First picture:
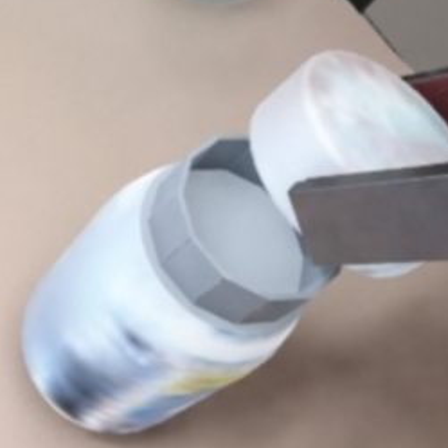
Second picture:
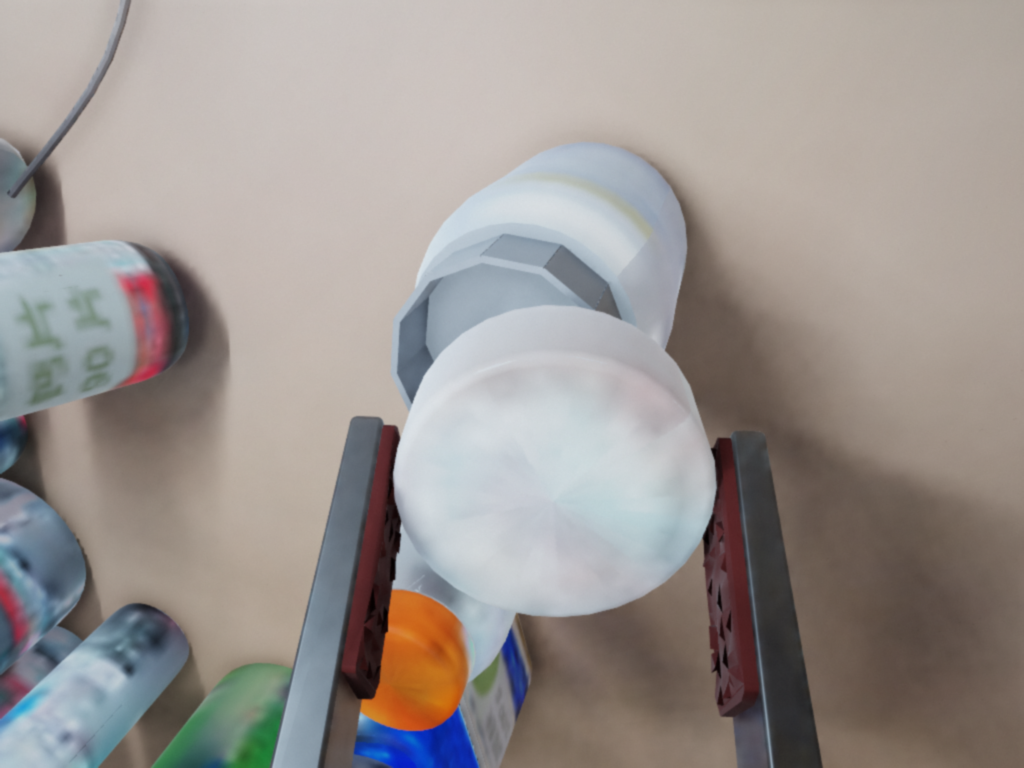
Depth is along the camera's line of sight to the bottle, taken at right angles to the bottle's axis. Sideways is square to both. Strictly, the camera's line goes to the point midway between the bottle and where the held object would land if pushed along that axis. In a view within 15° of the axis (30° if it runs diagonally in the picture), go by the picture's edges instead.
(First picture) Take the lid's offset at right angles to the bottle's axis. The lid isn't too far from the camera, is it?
Yes, it is.
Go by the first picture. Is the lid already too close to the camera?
No
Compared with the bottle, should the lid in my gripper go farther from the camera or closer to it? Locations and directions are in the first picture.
It should go closer to the camera.
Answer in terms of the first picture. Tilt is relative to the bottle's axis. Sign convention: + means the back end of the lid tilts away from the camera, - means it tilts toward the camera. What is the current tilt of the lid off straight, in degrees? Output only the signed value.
+12
